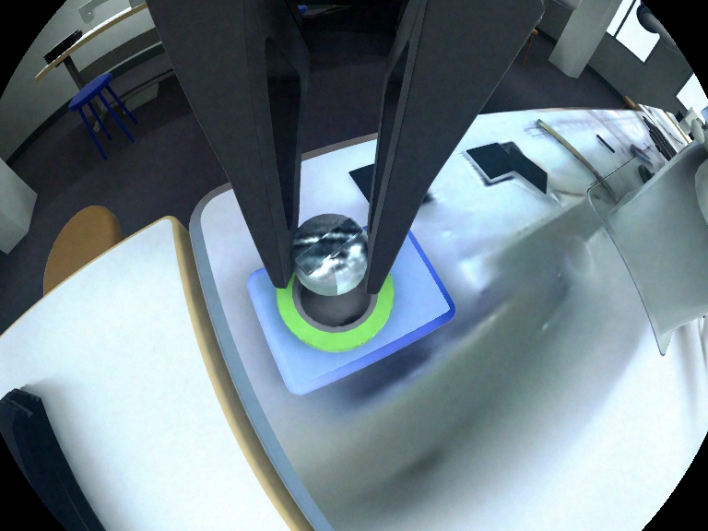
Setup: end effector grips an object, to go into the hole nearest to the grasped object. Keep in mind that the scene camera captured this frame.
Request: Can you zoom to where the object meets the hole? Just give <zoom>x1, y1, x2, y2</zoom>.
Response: <zoom>250, 170, 430, 350</zoom>
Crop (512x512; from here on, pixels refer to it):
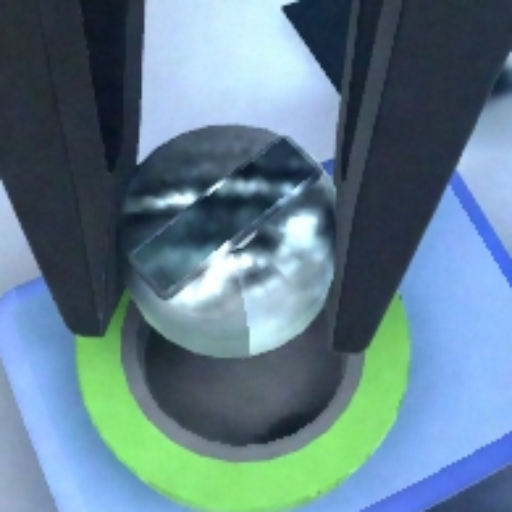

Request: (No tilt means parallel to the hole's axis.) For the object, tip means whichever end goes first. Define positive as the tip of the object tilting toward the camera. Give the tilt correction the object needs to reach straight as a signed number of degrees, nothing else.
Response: 3

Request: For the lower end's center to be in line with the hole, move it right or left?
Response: Right

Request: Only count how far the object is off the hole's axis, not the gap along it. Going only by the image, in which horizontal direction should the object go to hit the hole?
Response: Rightward

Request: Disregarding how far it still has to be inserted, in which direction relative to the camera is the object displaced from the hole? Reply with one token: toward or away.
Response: away

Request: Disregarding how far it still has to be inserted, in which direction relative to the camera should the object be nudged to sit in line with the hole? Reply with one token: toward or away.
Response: toward

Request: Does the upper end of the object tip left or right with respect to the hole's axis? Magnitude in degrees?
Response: Left, 1 degree
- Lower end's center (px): [230, 256]
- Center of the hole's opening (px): [243, 340]
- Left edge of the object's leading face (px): [125, 260]
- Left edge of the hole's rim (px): [136, 342]
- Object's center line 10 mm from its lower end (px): [227, 221]
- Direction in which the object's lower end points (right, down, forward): [-0.05, 0.32, 0.94]
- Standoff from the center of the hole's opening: 4.6 mm
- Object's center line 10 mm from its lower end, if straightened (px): [229, 216]
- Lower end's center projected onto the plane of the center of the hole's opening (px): [231, 272]
